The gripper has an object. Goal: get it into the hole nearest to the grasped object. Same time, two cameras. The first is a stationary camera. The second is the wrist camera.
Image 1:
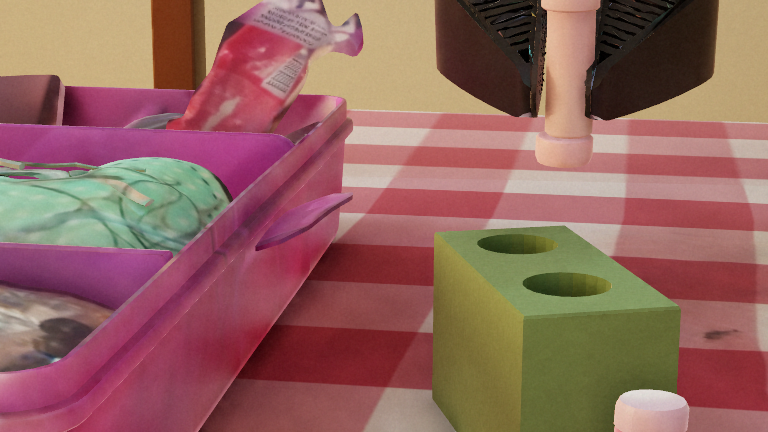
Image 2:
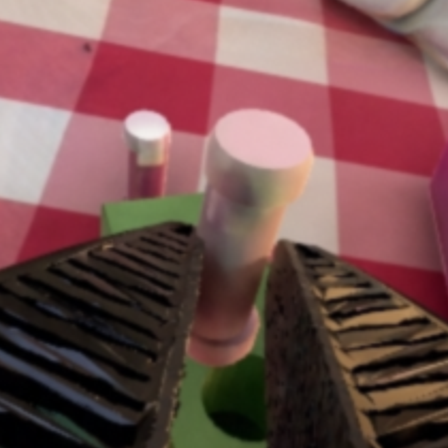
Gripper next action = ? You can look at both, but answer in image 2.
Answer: Tilt the object's back end 3° to the near side, pivoting on its lower end. Shift the object 9.1 mm right and 3.3 mm to the far side. Then slide it straight in.
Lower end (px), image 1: (563, 161)
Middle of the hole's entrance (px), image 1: (517, 244)
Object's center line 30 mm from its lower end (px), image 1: (568, 26)
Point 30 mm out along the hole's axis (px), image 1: (520, 111)
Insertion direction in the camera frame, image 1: [0.00, 0.97, 0.23]
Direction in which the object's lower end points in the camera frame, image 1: [0.00, 0.96, 0.29]
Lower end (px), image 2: (214, 337)
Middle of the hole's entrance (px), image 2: (250, 395)
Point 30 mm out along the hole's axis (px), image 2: (289, 300)
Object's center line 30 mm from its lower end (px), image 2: (250, 197)
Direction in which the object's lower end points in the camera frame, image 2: [-0.17, 0.67, 0.73]
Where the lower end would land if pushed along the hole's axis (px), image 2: (197, 394)
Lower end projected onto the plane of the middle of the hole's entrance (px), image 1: (560, 244)
